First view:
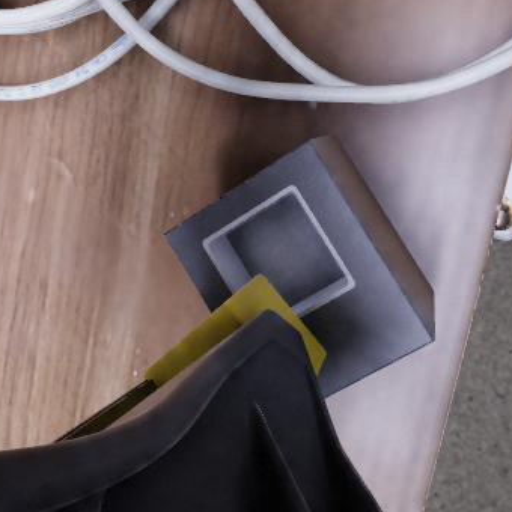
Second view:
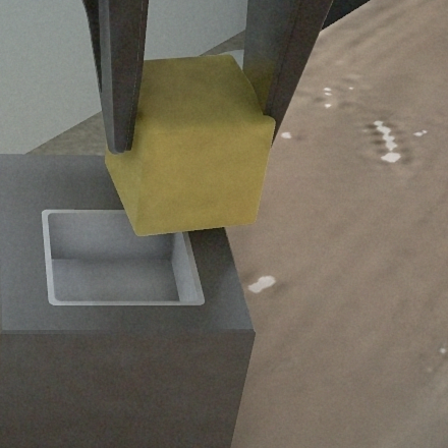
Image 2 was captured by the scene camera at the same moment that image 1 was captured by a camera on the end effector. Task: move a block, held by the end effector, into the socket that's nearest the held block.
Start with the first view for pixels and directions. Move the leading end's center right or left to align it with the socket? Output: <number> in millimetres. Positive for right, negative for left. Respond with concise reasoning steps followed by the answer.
Leading end at [258, 342], socket at [276, 263]
Gap along the axis ≈ 5.0 mm
Pushed straight in, it lands at [264, 334]
Its miss has a component of 13.2 px left
Scale that way ≈ 3.84 px/mm
Offset = 13.2 / 3.84 = 3.4 mm
=> 3.4
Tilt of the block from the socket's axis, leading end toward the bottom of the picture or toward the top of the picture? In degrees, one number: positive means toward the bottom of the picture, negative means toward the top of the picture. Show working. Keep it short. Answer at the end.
Leading end at [258, 342]
10 mm back along its center line: [244, 359]
If it were straight, that would be at [244, 360]
The difference has a component of 1.3 px toward the top of the picture
At about 4.28 px/mm, that's 1.3 / 4.28 = 0.3 mm
Its rear end leans asin(0.3 / 10) = 2° that way, so its leading end points toward the bottom of the picture
=> 2
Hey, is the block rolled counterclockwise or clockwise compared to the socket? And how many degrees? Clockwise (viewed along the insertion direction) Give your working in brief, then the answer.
Across its leading end, its midline runs from [225, 302] to [291, 383]
Matched to the socket, that would run from [231, 297] to [284, 387]
So it's rolled about 9° counterclockwise
=> Counterclockwise, 9 degrees
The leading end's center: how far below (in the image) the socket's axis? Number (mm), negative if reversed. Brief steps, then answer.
Leading end at [258, 342], socket at [276, 263]
Gap along the axis ≈ 5.0 mm
Pushed straight in, it lands at [264, 334]
Its miss has a component of 72.0 px toward the bottom of the picture
Scale that way ≈ 3.89 px/mm
Offset = 72.0 / 3.89 = 18.5 mm
=> 18.5
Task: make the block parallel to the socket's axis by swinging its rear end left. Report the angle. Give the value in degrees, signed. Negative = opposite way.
0
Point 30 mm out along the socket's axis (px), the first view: [235, 304]
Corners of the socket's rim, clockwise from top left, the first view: [206, 243], [292, 189], [350, 283], [261, 334]
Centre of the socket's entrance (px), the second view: [119, 255]
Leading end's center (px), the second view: [178, 193]
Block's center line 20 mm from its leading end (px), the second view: [189, 111]
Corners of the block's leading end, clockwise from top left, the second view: [103, 163], [216, 152], [257, 225], [135, 239]
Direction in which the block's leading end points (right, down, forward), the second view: [-0.07, 0.78, 0.62]
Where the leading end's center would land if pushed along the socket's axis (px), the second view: [175, 213]
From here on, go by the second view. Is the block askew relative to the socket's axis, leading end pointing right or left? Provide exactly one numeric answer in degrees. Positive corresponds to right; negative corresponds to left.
0
